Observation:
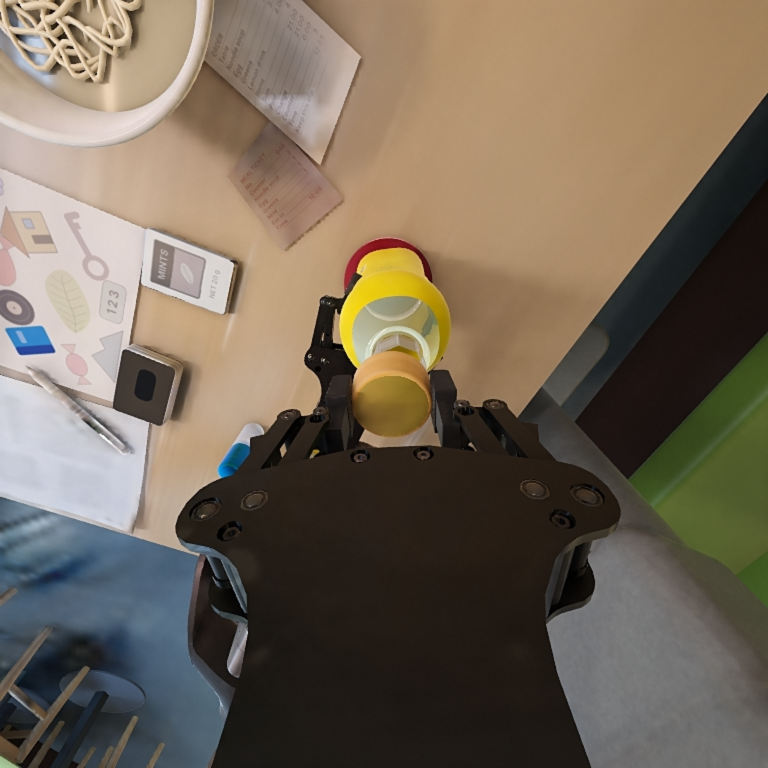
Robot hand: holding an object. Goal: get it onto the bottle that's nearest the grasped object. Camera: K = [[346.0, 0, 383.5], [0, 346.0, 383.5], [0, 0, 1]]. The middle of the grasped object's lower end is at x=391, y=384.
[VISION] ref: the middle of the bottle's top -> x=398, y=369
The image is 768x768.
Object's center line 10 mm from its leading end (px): x=391, y=398
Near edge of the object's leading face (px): x=388, y=350
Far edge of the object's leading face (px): x=393, y=415
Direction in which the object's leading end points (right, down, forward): [0.00, -0.52, 0.86]
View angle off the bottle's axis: 24 degrees
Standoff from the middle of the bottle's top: 16.8 mm
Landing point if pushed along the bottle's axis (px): x=390, y=368
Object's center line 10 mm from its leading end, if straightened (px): x=391, y=396
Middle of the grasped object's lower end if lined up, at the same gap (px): x=400, y=385
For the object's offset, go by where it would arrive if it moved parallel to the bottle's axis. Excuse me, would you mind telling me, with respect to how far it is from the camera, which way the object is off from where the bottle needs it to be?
Too near the camera
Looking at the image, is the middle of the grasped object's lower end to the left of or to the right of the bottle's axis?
Left
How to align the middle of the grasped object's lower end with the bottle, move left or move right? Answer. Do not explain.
Right
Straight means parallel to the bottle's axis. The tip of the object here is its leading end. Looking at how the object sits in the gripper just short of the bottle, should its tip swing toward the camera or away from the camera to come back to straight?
Its tip should swing 5° away from the camera.
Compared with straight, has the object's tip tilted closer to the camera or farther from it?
Closer to the camera.
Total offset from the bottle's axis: 3.8 mm
